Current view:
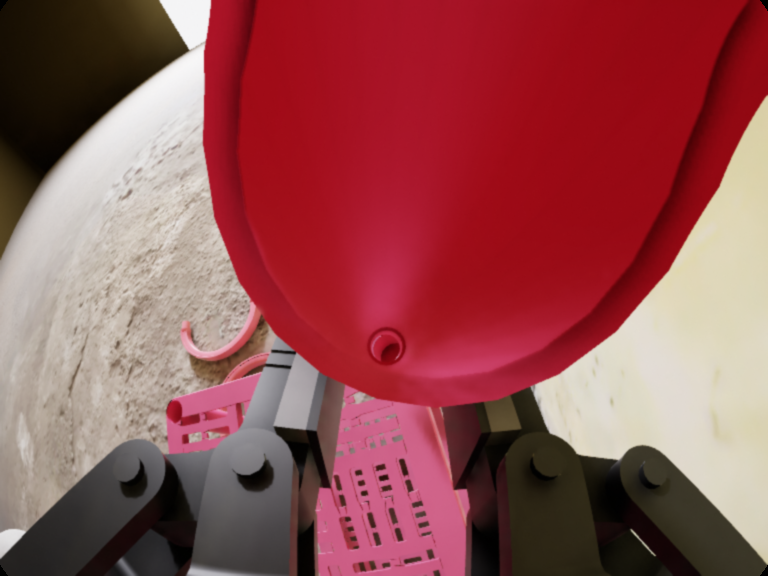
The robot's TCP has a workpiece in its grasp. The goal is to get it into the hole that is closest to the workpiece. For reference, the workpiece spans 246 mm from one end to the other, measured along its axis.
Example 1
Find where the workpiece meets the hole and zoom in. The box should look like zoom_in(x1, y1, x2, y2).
zoom_in(320, 280, 440, 400)
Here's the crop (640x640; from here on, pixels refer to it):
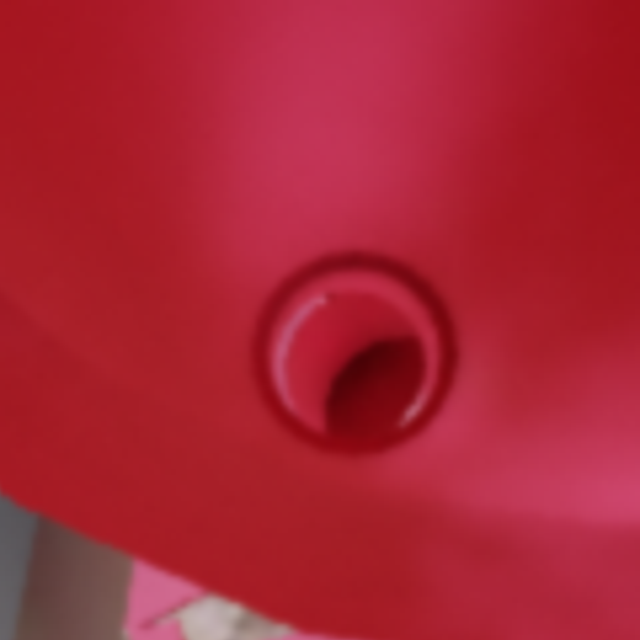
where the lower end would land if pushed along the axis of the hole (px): (374, 394)
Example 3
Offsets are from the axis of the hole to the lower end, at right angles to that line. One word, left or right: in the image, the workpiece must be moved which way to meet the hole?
left
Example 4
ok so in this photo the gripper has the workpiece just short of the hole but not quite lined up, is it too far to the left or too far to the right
too far to the right
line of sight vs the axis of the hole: 21°
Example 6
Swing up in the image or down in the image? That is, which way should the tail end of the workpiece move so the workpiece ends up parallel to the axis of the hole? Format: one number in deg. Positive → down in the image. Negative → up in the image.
-14
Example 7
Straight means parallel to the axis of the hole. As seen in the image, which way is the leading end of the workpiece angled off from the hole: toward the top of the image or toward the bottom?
top
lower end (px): (350, 365)
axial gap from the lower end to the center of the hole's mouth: 13 mm
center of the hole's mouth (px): (365, 365)
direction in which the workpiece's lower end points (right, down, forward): [-0.01, 0.23, 0.97]
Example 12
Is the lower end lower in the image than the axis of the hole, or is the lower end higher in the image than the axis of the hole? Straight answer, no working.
lower
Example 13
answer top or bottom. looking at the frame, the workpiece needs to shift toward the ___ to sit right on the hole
top
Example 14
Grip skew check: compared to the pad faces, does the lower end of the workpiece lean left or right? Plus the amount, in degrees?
0°
